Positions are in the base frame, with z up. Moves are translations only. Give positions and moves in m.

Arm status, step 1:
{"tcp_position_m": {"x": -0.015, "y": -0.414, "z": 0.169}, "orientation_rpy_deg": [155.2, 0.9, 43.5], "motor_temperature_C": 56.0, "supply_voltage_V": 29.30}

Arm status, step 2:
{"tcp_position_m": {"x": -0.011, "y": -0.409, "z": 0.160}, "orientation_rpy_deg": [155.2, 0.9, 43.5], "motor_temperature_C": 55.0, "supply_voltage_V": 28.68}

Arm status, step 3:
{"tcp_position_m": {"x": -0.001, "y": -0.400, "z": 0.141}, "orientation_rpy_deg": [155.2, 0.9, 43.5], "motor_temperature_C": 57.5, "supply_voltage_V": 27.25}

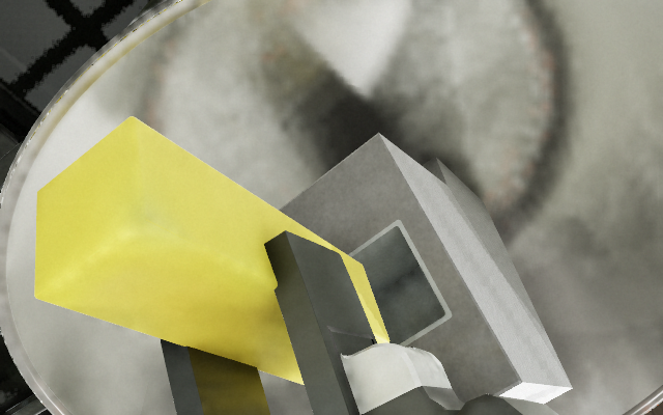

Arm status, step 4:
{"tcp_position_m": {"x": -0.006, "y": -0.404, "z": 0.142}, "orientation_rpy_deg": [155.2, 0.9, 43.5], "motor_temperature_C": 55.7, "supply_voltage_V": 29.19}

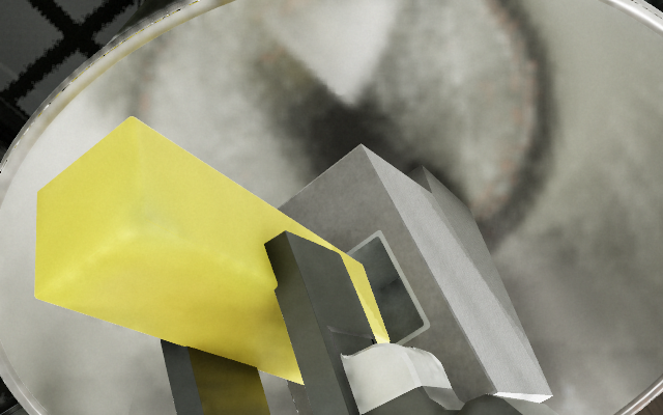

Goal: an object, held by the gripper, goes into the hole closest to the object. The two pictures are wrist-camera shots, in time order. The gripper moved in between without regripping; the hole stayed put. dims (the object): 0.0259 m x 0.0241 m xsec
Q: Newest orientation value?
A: [155.2, 0.9, 43.5]

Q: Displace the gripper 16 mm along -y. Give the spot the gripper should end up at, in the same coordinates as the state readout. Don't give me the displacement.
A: {"x": -0.006, "y": -0.420, "z": 0.142}
